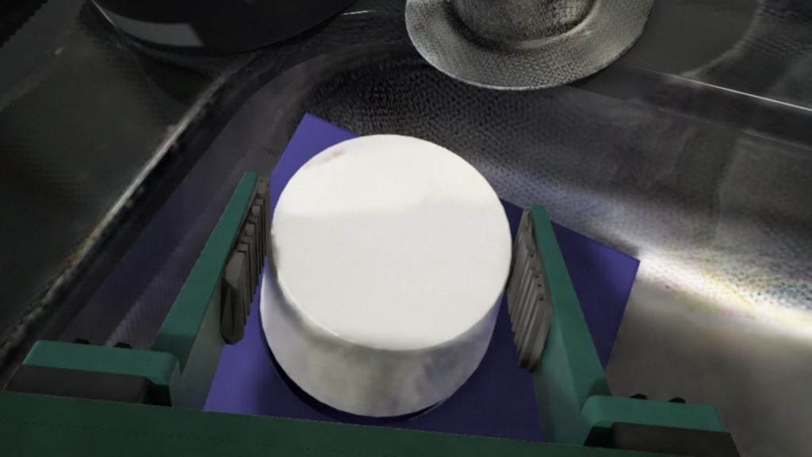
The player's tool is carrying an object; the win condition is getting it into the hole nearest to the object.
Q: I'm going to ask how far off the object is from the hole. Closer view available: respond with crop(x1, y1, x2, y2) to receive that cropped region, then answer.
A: crop(190, 47, 600, 457)
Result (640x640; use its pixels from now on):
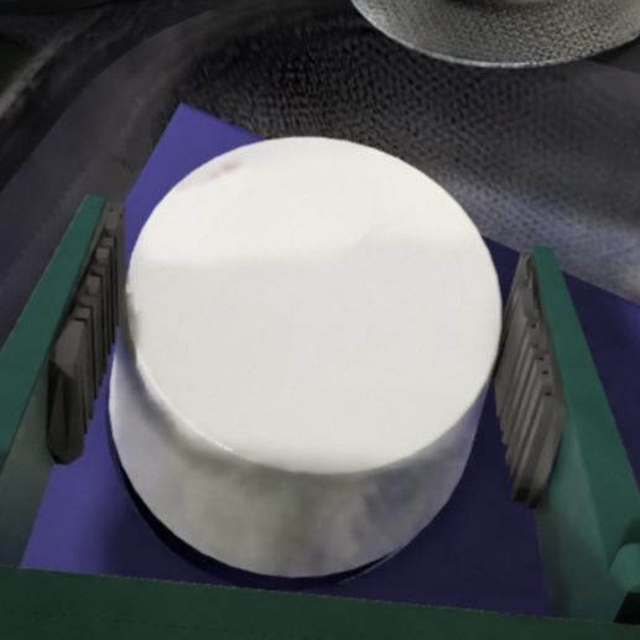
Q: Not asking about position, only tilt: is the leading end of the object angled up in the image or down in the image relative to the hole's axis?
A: down
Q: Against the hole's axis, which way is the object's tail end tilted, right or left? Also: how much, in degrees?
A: right, 1°
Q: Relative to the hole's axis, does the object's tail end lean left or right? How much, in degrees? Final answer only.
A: right, 1°
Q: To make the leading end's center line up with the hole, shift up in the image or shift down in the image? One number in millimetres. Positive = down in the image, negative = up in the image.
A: 0
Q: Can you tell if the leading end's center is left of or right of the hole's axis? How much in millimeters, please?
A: right, 1 mm
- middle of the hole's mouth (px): (288, 402)
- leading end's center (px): (295, 391)
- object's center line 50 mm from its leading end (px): (318, 290)
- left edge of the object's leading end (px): (110, 386)
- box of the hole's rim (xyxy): [106, 235, 465, 590]
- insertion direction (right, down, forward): [-0.09, 0.31, 0.95]
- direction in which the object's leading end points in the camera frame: [-0.12, 0.46, 0.88]
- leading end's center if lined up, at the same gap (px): (291, 392)
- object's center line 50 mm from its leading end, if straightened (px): (311, 334)
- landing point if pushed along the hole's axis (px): (293, 402)
